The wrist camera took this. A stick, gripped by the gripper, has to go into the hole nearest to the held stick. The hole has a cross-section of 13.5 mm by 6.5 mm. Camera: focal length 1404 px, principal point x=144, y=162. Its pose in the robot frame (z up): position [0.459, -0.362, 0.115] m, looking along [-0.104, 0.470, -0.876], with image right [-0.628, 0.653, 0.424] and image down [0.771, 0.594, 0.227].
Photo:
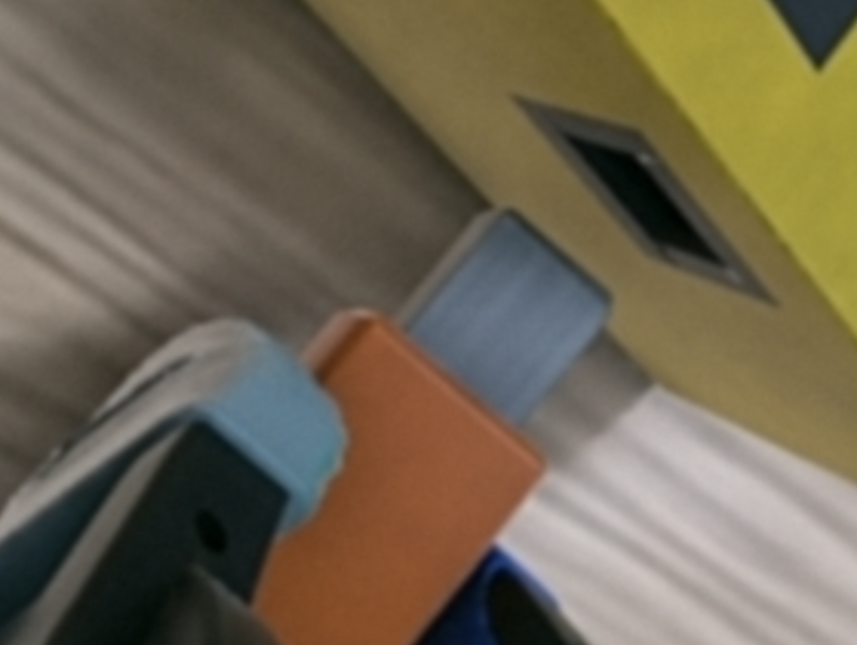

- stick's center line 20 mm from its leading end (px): x=403, y=435
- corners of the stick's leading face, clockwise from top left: x=488, y=202, x=510, y=200, x=625, y=300, x=598, y=297
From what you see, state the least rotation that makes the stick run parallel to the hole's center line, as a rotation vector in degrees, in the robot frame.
[0, -2, 1]
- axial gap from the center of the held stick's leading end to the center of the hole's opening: 7.0 mm
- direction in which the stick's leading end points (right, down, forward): [0.65, -0.76, 0.09]
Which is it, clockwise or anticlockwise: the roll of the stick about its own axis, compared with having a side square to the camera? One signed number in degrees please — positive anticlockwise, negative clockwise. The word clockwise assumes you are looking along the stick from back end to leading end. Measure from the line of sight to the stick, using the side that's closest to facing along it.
-17
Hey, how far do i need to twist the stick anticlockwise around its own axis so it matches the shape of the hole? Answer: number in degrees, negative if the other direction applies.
-27
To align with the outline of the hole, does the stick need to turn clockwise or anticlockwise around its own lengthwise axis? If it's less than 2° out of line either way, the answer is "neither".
clockwise
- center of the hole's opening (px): x=643, y=199
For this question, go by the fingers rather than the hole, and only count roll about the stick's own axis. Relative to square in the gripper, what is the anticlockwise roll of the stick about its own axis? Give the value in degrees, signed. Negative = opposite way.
14
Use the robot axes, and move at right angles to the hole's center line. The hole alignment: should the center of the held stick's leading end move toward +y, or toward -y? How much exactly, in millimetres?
0.3 mm +y
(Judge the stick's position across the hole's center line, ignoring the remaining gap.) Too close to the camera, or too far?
Too far.
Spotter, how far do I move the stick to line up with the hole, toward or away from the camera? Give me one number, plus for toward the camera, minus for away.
+2.8 mm
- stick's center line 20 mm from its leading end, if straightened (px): x=409, y=440
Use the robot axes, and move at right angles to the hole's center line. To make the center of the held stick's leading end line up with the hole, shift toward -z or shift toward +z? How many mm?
4.2 mm +z
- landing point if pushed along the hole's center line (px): x=605, y=185
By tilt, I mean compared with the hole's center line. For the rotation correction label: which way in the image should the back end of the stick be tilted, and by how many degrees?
Right, 2°
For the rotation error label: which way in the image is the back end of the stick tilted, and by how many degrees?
Left, 2°
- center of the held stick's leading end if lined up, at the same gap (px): x=592, y=267
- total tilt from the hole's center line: 2°
